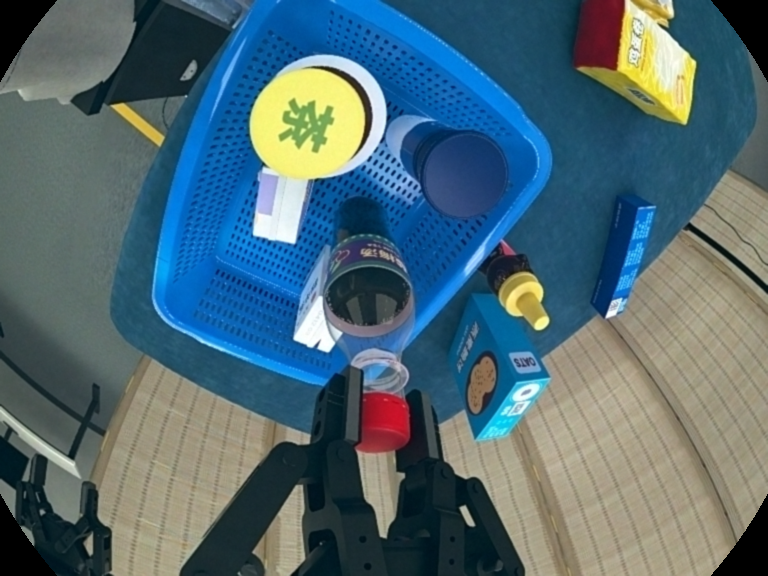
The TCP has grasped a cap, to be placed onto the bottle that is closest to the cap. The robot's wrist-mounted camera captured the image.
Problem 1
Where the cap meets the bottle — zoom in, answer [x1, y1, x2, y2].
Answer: [310, 370, 430, 490]
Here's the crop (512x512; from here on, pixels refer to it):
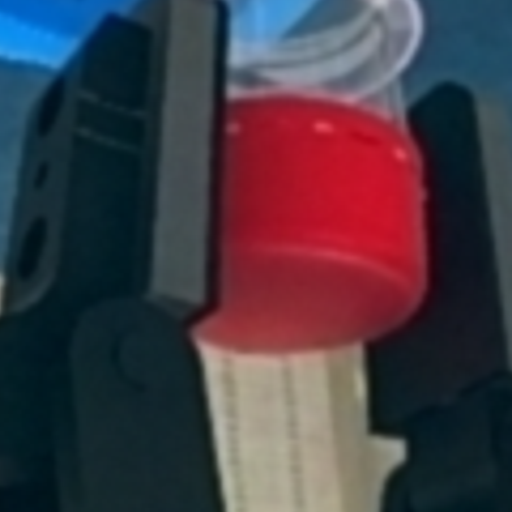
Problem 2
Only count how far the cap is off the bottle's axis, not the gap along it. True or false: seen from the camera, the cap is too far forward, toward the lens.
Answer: True
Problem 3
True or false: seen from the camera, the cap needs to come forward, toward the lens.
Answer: False
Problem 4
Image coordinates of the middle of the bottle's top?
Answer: (300, 155)
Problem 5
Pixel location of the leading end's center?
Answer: (281, 169)
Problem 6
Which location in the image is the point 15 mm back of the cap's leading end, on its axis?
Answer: (281, 290)
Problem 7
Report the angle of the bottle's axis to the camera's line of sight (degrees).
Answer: 58 deg
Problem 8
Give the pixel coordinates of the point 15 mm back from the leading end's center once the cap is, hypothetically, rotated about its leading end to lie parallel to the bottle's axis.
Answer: (294, 288)
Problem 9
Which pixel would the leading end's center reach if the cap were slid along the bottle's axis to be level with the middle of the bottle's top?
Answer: (278, 143)
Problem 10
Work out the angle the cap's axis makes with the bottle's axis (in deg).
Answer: 5 deg
